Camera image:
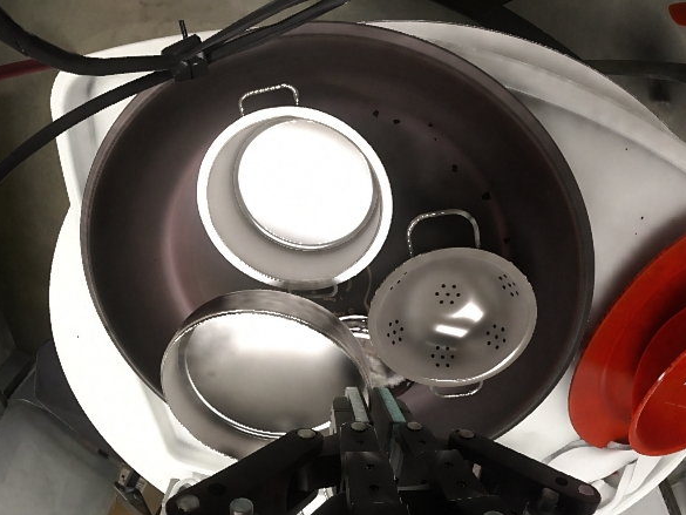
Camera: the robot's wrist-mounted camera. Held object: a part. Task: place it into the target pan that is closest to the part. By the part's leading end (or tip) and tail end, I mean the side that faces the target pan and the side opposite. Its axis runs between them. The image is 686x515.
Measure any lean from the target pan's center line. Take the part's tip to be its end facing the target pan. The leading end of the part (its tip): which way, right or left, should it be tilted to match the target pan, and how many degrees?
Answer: Right, 5°
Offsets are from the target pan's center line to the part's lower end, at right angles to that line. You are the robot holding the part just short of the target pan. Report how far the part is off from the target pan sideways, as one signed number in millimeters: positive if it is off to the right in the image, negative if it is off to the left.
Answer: -15.9 mm
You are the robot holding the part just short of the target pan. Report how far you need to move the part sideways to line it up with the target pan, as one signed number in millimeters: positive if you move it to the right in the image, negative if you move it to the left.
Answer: +15.9 mm
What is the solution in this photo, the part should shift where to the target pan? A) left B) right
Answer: B
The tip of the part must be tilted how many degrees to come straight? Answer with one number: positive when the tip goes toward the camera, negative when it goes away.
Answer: +8°
